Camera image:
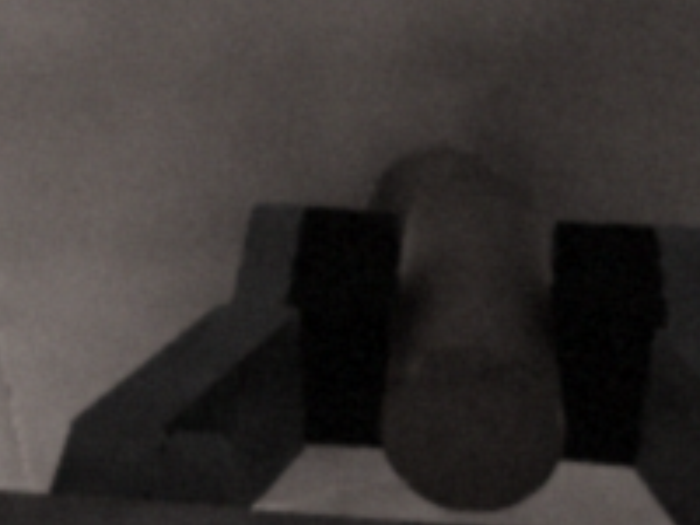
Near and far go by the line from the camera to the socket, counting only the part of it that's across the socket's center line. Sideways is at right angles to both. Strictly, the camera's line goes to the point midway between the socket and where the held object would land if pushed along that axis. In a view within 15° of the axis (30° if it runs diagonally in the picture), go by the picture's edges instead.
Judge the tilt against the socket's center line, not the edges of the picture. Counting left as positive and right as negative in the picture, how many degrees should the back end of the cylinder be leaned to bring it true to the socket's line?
-11°
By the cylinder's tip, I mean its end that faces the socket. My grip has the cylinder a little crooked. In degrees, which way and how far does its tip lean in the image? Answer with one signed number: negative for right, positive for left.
-11°
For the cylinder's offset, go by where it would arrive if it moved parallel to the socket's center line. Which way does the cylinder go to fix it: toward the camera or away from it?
Toward the camera, 2.0 mm.
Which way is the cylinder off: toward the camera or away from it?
Away from the camera, 2.0 mm.
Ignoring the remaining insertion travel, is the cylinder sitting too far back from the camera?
Yes.
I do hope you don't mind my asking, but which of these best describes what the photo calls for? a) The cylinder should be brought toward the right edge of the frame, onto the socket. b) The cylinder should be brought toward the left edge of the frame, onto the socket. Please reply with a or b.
b
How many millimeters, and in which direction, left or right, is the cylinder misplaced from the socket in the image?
2.5 mm, right
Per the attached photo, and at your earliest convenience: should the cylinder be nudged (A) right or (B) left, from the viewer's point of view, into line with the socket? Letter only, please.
B
